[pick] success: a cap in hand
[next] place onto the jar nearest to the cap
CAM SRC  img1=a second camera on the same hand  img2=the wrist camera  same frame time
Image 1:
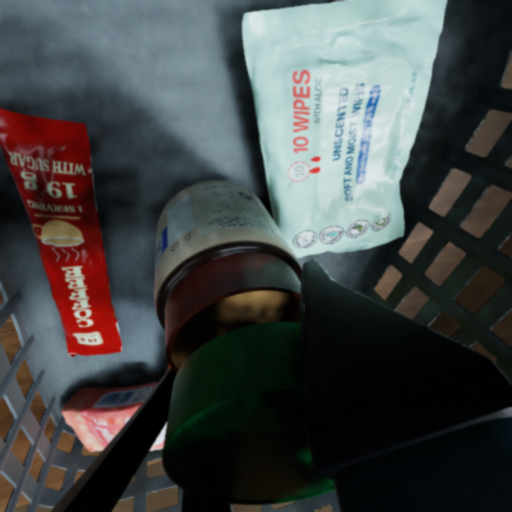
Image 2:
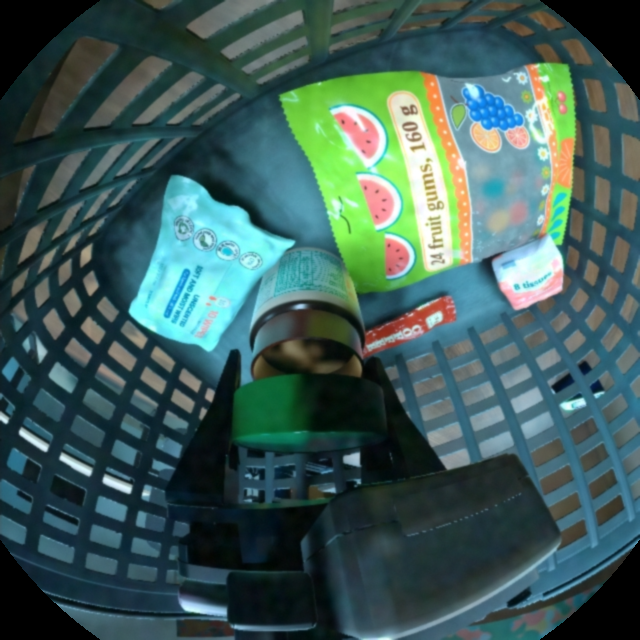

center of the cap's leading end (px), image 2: (308, 401)
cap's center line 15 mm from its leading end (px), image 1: (278, 438)
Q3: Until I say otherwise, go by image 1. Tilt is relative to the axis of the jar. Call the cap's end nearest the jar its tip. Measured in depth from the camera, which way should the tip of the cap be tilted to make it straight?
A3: Toward the camera
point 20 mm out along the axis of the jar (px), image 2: (308, 410)
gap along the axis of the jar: 18.8 mm
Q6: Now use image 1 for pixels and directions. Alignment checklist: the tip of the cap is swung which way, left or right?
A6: right
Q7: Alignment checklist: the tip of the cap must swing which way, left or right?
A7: left
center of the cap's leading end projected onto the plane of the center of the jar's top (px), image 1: (257, 346)
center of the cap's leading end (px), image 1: (271, 392)
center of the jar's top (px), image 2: (307, 376)
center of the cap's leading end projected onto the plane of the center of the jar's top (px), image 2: (308, 368)
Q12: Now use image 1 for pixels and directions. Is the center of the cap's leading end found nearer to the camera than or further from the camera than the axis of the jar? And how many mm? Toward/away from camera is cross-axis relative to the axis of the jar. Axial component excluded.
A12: further, 5.1 mm
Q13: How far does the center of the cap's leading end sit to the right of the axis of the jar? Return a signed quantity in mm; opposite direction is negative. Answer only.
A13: 3.8
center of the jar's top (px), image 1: (246, 342)
